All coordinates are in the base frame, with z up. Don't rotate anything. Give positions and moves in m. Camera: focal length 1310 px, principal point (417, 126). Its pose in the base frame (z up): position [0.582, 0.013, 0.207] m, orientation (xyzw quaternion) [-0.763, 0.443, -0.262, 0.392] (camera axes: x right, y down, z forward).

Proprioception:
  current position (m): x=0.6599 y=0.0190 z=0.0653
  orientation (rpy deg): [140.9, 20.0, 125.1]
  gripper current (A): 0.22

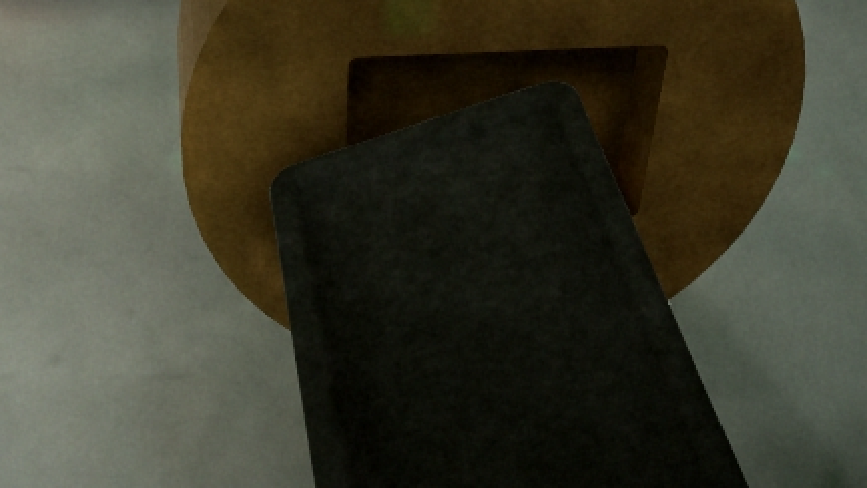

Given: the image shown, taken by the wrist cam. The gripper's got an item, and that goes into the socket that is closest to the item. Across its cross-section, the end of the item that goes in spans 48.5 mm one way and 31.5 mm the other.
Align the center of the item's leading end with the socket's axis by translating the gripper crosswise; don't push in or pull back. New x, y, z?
x=0.6670 y=0.0099 z=0.0685
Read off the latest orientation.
[140.9, 20.0, 125.1]
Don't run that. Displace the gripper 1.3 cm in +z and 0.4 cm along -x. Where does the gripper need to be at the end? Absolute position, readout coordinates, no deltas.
x=0.6559 y=0.0190 z=0.0783
